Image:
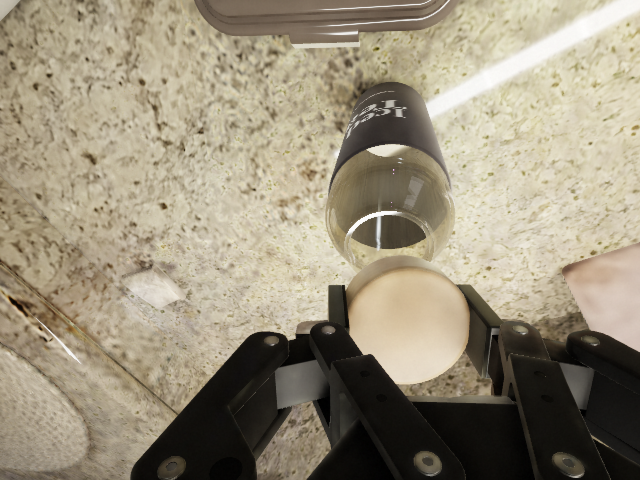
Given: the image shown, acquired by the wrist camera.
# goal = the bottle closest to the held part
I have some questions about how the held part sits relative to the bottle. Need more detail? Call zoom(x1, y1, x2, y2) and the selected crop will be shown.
zoom(260, 140, 520, 400)
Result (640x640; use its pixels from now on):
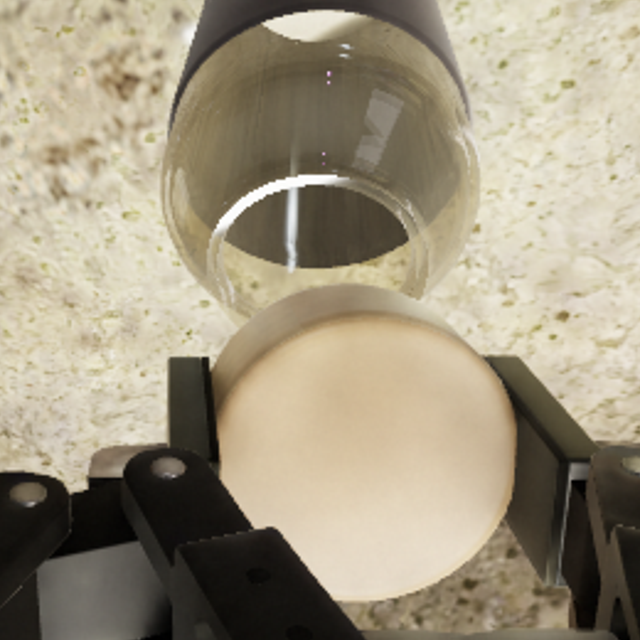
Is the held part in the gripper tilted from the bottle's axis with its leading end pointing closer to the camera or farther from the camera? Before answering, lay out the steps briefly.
Leading end at x=339, y=413
20 mm back along its center line: x=362, y=464
If it were straight, that would be at x=342, y=498
The difference has a component of 29.0 px closer to the camera
At about 4.4 px/mm, that's 29.0 / 4.4 = 6.6 mm
Its rear end leans asin(6.6 / 20) = 19° that way, so its leading end points farther from the camera
So: Farther
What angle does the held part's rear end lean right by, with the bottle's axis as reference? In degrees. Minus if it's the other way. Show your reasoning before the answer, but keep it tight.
Leading end at x=339, y=413
20 mm back along its center line: x=362, y=464
If it were straight, that would be at x=342, y=498
The difference has a component of 20.9 px right
At about 6.37 px/mm, that's 20.9 / 6.37 = 3.3 mm
Its rear end leans asin(3.3 / 20) = 9° that way, so its leading end points left
So: +9
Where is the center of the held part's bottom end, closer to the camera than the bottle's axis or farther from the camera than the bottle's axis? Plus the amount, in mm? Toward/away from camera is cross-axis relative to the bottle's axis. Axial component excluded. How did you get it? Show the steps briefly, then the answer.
Leading end at x=339, y=413, bottle at x=314, y=270
Gap along the axis ≈ 19.1 mm
Pushed straight on, it lands at x=337, y=347
Its miss has a component of 76.4 px farther from the camera
Scale that way ≈ 4.18 px/mm
Offset = 76.4 / 4.18 = 18.3 mm
So: Farther, 18.3 mm
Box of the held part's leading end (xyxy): [200, 281, 479, 539]
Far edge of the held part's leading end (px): x=348, y=538
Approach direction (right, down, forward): [0.15, -0.54, 0.83]
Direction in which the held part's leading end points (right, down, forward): [0.02, -0.22, 0.97]
